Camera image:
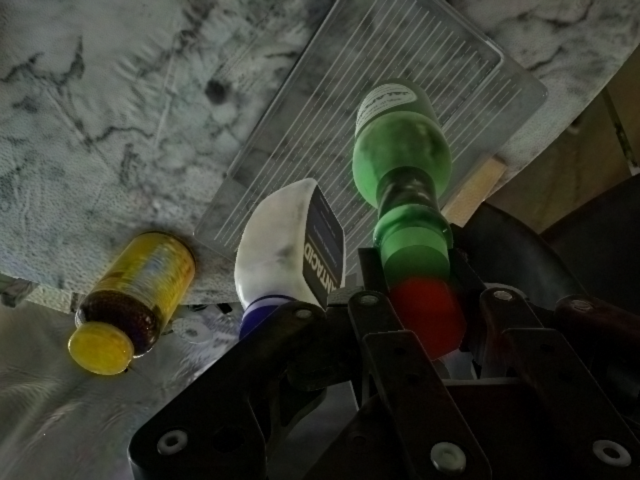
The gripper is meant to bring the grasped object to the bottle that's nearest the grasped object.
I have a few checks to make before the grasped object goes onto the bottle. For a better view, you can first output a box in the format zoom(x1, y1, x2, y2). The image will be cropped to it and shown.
zoom(340, 230, 480, 370)
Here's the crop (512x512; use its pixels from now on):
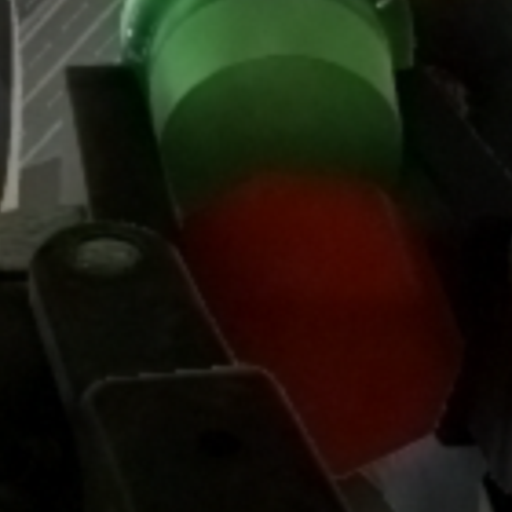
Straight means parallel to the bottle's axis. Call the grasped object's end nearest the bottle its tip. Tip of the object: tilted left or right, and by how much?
Left by 5°
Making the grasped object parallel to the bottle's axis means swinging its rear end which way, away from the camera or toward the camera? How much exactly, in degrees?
toward, 5°
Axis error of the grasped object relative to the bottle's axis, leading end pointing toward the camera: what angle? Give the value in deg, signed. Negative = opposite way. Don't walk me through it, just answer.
5
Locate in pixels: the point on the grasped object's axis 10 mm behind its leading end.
[312, 360]
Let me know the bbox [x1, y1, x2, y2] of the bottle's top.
[156, 54, 404, 251]
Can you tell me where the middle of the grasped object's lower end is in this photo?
[289, 275]
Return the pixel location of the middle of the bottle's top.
[279, 156]
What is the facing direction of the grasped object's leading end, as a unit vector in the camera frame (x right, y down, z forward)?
[-0.02, -0.59, 0.81]
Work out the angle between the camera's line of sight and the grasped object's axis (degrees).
46°
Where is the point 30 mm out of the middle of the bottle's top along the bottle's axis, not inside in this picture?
[314, 394]
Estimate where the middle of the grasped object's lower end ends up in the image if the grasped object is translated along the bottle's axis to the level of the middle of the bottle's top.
[281, 218]
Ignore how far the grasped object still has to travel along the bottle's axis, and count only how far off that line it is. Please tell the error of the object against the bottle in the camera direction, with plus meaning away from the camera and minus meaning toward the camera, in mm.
+7.0 mm
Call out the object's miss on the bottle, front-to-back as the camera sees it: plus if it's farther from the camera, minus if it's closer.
+7.0 mm
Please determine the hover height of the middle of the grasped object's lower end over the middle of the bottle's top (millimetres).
8.1 mm
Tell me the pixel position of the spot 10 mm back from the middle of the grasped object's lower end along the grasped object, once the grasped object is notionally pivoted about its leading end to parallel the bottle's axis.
[300, 354]
